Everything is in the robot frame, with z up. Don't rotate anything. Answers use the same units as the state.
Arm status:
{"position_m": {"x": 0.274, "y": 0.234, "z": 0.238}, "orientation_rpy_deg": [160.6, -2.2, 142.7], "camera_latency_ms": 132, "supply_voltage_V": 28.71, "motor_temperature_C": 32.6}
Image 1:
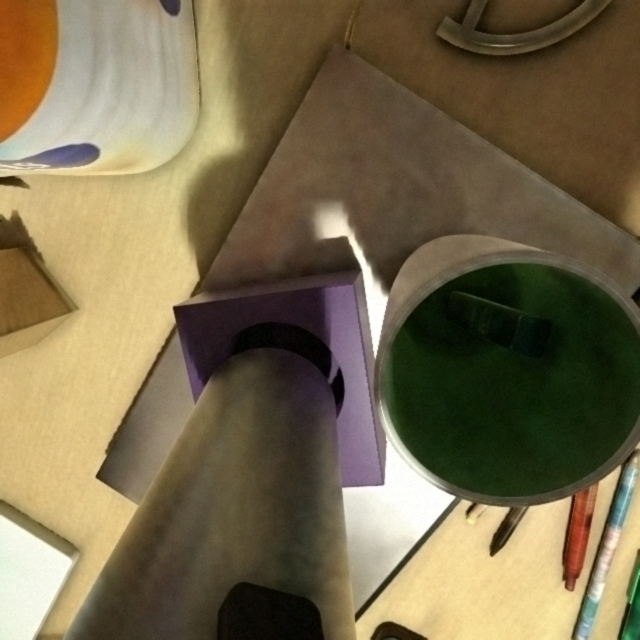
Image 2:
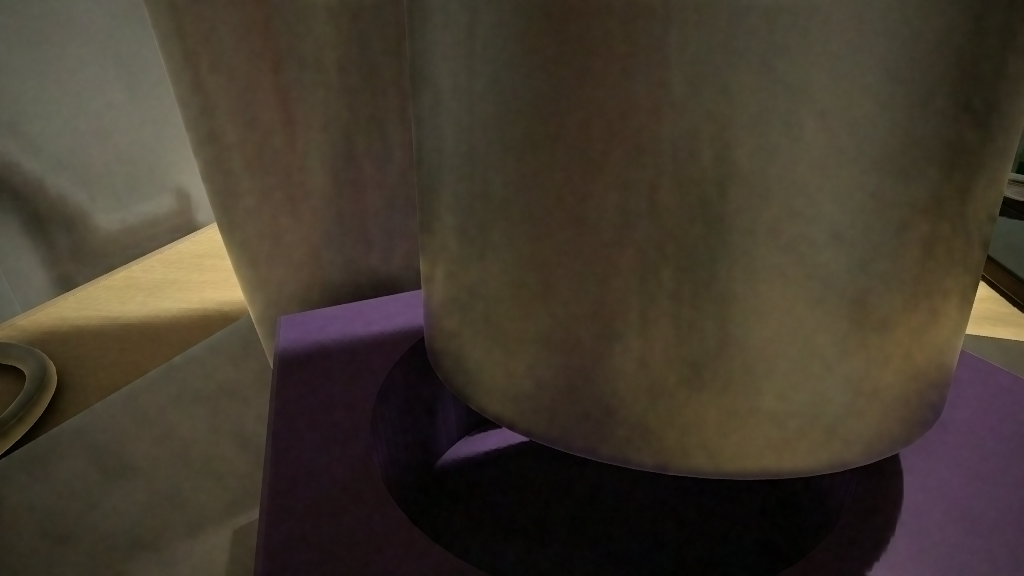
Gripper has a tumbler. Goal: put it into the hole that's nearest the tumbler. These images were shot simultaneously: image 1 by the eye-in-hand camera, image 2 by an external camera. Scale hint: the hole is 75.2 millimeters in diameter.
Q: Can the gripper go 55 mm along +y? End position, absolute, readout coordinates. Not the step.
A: {"x": 0.274, "y": 0.289, "z": 0.238}
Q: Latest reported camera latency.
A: 132 ms
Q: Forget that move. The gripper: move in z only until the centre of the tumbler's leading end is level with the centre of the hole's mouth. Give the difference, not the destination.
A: {"x": 0.000, "y": 0.000, "z": -0.009}
